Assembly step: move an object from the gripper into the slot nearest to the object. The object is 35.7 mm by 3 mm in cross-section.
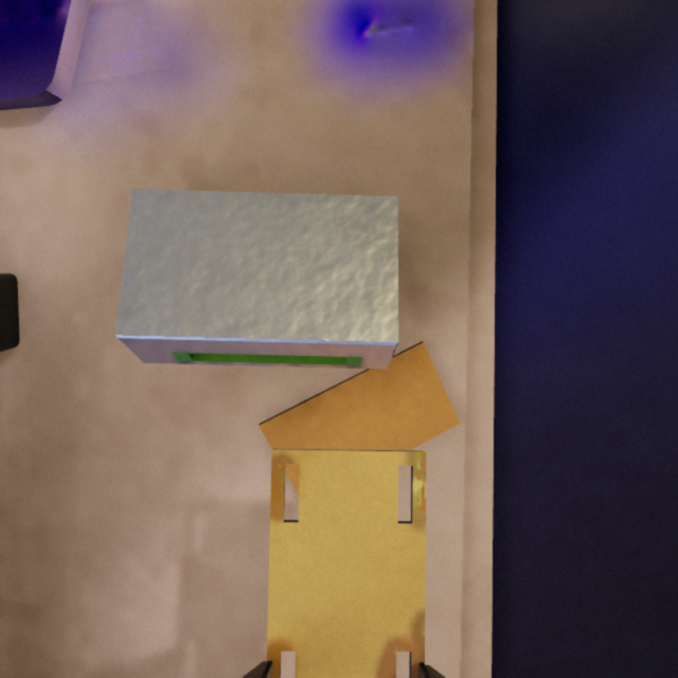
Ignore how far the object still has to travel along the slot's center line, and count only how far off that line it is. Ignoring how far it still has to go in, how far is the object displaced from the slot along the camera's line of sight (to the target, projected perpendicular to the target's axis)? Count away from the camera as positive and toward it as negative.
-11.5 mm
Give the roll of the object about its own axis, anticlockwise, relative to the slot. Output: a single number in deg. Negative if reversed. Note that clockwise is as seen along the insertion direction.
-0.8
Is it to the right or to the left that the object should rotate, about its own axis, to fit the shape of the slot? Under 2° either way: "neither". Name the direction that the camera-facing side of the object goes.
neither
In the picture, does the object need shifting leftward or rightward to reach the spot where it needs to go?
It needs shifting leftward.
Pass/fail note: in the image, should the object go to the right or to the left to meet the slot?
To the left
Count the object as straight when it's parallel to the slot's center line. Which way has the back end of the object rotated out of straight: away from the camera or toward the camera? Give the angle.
Away from the camera, 11.7°
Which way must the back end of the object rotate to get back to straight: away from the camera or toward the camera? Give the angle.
Toward the camera, 11.7°
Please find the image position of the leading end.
(349, 450)
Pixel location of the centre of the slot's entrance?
(268, 359)
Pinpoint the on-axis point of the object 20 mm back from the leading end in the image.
(347, 537)
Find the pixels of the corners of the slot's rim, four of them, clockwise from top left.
(187, 353), (346, 357), (345, 364), (193, 360)
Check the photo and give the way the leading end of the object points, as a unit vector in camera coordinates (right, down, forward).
[0.02, -1.00, 0.08]
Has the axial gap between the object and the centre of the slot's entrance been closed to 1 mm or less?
No
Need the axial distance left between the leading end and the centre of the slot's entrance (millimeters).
24.2
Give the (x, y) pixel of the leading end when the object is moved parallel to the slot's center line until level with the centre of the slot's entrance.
(350, 350)
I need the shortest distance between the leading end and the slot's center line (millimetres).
23.5
